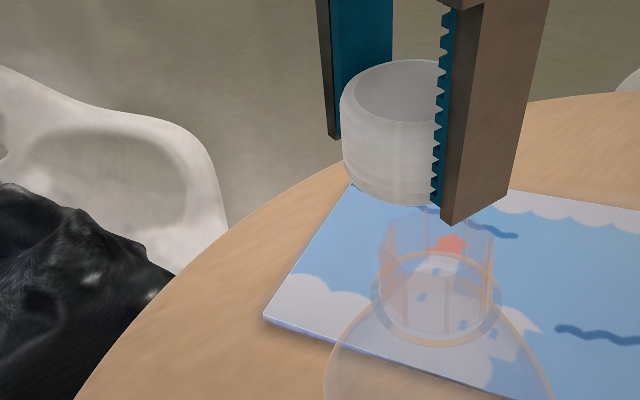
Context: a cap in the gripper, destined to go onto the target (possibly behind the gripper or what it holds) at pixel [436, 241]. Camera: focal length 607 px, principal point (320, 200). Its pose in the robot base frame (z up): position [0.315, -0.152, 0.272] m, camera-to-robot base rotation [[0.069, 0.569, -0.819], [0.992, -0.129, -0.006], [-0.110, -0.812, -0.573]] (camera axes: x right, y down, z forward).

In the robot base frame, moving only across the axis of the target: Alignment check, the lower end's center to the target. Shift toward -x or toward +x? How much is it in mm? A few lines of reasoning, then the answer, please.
Move to the right ≈ 5.8 mm, along [0.20, 0.98, 0.00]
Move away from the viewer ≈ -13.4 mm, along [-0.98, 0.20, 0.00]
x: 5.8 × 0.2 + -13.4 × -0.98 = 14.3 mm
Final answer: +x, 14.3 mm
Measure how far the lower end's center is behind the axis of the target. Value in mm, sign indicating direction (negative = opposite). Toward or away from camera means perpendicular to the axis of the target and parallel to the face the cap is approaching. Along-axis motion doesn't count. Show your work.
Lower end at (410, 167), target at (436, 241)
Gap along the axis ≈ 12.6 mm
Pushed straight on, it lands at (412, 208)
Its miss has a component of 33.2 px away from the viewer
Scale that way ≈ 2.49 px/mm
Offset = 33.2 / 2.49 = 13.3 mm
Final answer: +13.3
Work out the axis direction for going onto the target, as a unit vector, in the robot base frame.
[0.00, 0.00, -1.00]
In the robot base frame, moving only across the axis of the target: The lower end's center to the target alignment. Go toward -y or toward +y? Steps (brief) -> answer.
Move to the right ≈ 5.8 mm, along [0.20, 0.98, 0.00]
Move away from the viewer ≈ -13.4 mm, along [-0.98, 0.20, 0.00]
y: 5.8 × 0.98 + -13.4 × 0.2 = 3.0 mm
Final answer: +y
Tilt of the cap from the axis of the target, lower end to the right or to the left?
Left
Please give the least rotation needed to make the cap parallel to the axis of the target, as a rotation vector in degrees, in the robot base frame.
[1, -5, 0]
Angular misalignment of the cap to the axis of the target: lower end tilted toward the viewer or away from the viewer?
Away
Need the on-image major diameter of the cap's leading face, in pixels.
131 px
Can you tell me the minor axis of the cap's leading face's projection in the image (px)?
79 px
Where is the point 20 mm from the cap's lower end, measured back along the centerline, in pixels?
(412, 96)
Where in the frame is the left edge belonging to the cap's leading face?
(346, 166)
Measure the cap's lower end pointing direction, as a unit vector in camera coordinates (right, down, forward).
[0.08, 0.76, 0.65]
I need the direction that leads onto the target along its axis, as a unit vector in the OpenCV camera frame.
[0.11, 0.81, 0.57]
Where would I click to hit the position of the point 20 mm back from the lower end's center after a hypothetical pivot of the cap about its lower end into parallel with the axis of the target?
(408, 92)
